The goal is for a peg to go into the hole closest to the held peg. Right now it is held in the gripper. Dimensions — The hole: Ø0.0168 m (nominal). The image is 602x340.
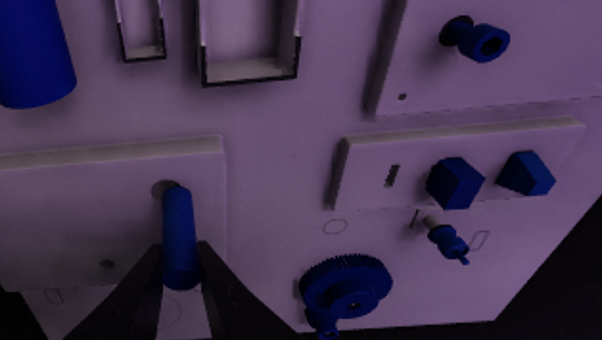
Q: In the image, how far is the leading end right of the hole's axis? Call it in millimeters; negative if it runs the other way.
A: 5
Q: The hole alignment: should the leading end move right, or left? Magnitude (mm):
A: 5 mm left
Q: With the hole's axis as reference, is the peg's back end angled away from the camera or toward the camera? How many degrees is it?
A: 0 degrees
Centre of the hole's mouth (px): (166,191)
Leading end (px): (176,196)
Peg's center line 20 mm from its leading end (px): (178,225)
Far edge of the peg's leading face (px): (177,207)
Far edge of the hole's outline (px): (167,203)
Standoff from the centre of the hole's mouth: 2 mm
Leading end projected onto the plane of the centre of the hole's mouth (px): (176,194)
